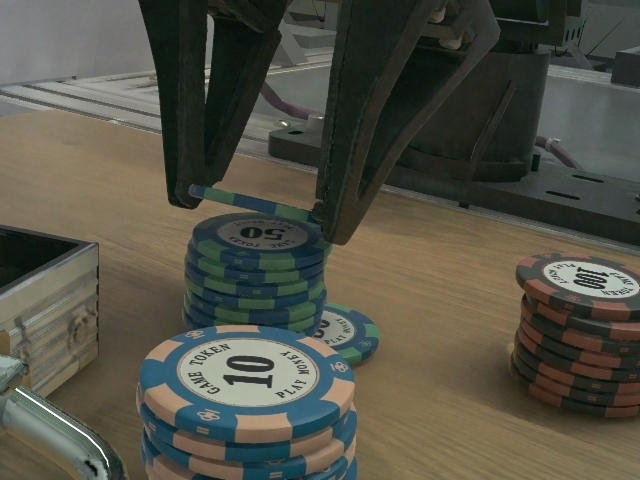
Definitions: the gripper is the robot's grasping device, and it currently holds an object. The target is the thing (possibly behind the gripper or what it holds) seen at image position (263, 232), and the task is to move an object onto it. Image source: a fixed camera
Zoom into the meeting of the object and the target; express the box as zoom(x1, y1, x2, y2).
zoom(110, 30, 410, 330)
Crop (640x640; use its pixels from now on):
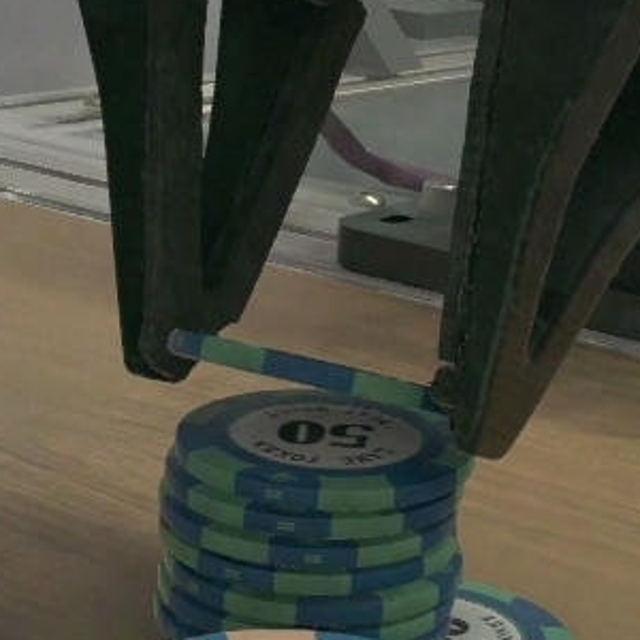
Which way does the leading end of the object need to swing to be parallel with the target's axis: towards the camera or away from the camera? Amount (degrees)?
away, 18°
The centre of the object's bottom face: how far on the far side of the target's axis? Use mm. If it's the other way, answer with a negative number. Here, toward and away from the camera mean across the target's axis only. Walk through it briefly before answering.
Leading end at x=318, y=387, target at x=327, y=432
Gap along the axis ≈ 7.2 mm
Pushed straight on, it lands at x=314, y=440
Its miss has a component of 8.6 px towards the camera
Scale that way ≈ 2.51 px/mm
Offset = 8.6 / 2.51 = 3.4 mm
=> -3.4
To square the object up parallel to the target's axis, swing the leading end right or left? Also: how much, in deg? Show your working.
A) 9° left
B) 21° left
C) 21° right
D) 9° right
Leading end at x=318, y=387
10 mm back along its center line: x=335, y=312
If it were straight, that would be at x=323, y=313
The difference has a component of 12.2 px right
At about 7.81 px/mm, that's 12.2 / 7.81 = 1.6 mm
Its back end leans asin(1.6 / 10) = 9° that way, so its leading end points left
=> D
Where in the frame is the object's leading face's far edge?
x=311, y=386
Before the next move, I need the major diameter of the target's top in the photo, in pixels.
301 px
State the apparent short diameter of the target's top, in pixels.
99 px
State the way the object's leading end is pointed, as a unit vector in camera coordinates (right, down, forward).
[-0.23, 0.97, 0.01]
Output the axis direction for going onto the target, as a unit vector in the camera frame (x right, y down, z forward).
[-0.09, 0.94, 0.33]
